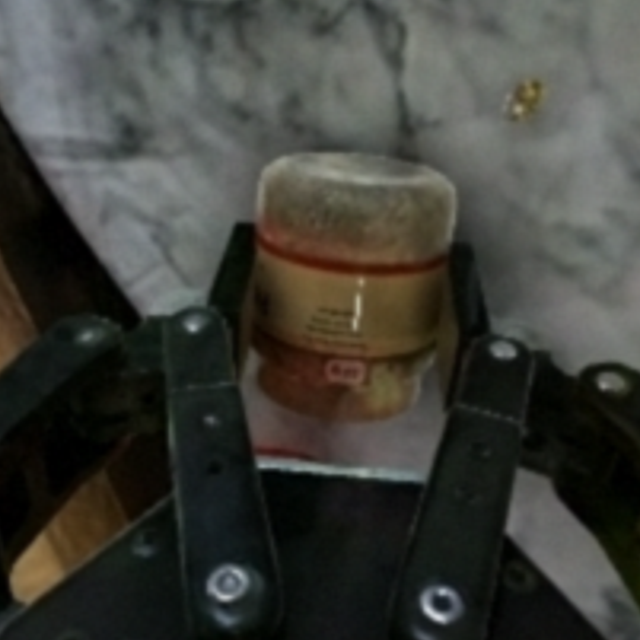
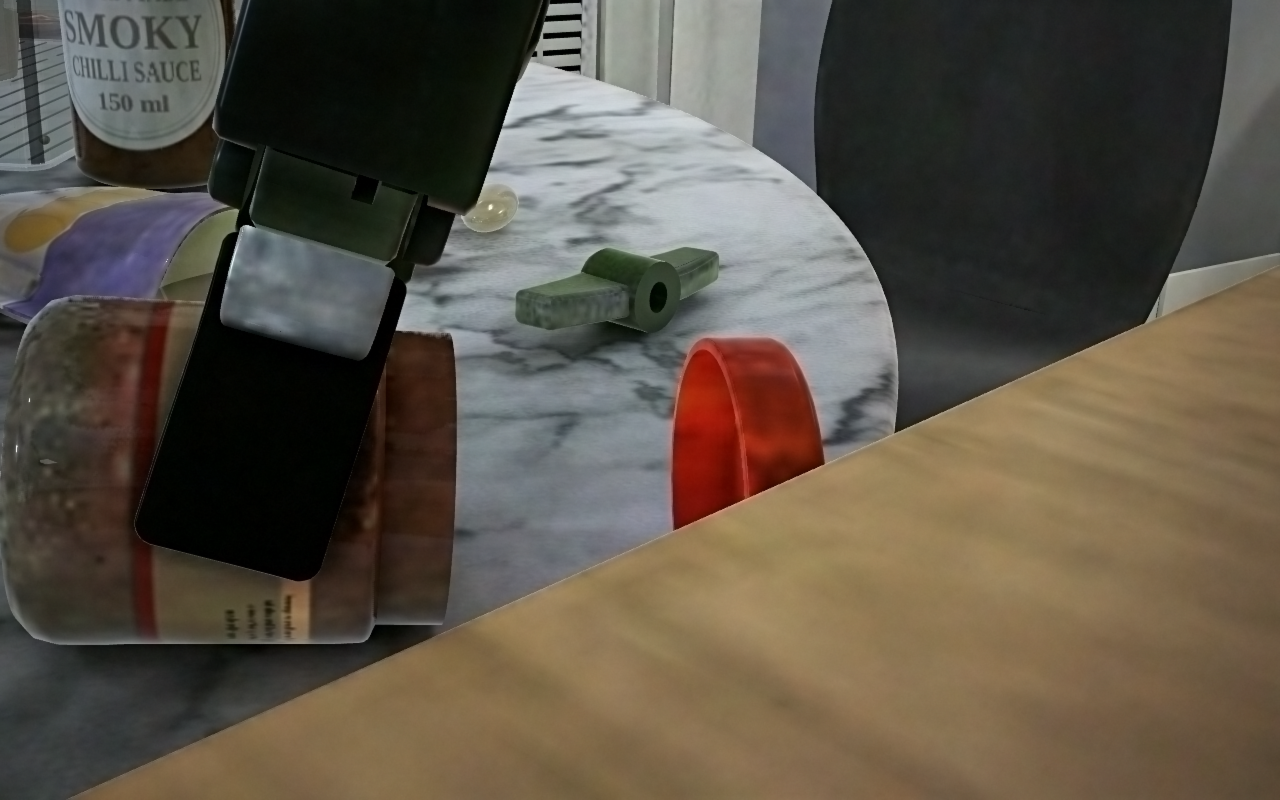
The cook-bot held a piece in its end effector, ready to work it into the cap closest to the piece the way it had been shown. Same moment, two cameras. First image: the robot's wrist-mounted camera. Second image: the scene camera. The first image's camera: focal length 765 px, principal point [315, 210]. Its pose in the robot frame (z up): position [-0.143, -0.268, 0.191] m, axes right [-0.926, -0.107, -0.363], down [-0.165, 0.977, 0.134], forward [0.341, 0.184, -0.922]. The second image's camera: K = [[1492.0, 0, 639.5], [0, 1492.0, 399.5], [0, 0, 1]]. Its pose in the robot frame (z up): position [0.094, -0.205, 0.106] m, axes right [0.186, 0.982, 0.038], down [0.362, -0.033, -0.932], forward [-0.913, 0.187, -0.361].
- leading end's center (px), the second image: [444, 478]
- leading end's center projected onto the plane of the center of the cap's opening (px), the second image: [681, 470]
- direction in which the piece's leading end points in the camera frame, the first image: [-0.09, 0.96, 0.25]
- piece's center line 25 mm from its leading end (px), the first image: [347, 284]
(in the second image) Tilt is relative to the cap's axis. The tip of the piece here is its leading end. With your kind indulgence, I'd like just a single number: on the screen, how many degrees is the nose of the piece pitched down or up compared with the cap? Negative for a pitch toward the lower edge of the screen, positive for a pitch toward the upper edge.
-3°
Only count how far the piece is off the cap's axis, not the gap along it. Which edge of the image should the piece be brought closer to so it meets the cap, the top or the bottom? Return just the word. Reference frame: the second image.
bottom
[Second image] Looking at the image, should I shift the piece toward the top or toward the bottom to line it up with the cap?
Shift it toward the bottom of the image.
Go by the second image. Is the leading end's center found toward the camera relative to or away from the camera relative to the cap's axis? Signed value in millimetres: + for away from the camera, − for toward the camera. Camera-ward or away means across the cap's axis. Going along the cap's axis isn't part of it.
13.7
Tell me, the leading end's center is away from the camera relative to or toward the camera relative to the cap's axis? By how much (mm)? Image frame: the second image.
13.7 mm away
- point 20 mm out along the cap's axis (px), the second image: [553, 508]
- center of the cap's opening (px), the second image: [705, 502]
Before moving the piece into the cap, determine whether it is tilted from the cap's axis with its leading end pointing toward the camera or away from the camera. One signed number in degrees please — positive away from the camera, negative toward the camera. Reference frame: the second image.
1
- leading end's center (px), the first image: [337, 380]
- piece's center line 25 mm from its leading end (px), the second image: [253, 474]
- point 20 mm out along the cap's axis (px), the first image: [276, 417]
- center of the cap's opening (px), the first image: [269, 488]
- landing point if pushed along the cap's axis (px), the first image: [323, 502]
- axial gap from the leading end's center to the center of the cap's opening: 32.9 mm
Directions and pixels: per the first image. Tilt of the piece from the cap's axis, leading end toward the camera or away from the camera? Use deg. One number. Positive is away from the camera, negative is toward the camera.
3
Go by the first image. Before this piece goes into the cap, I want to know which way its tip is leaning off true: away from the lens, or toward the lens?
Away from the lens
